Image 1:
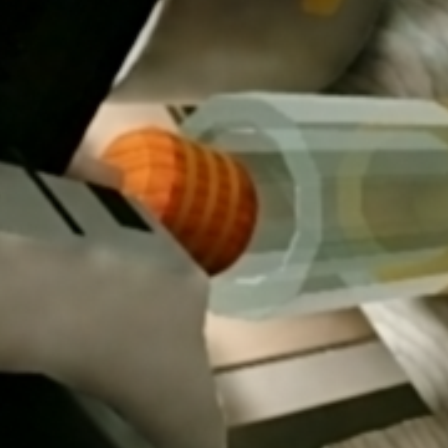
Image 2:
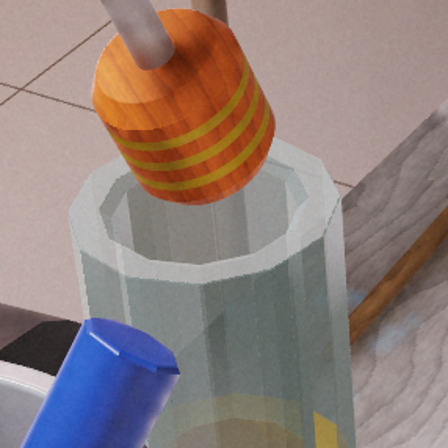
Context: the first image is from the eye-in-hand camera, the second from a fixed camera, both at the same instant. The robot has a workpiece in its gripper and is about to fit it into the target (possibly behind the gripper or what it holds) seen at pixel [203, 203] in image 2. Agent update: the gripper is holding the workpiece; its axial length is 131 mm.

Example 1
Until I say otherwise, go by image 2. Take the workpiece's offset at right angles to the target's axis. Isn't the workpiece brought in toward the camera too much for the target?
No
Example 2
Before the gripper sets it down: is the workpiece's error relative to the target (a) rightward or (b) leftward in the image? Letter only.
a
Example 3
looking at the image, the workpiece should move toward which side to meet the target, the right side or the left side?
the left side
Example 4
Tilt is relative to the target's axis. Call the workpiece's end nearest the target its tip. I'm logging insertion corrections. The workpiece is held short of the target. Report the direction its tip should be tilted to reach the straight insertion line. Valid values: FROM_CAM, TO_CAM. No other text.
TO_CAM
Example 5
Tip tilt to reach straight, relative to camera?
12° toward the camera.
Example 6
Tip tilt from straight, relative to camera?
12° away from the camera.
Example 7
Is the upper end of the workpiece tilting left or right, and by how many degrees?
Left, 17 degrees
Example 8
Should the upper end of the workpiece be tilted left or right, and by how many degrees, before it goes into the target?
Right, 17 degrees
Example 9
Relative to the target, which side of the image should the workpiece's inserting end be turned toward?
Left
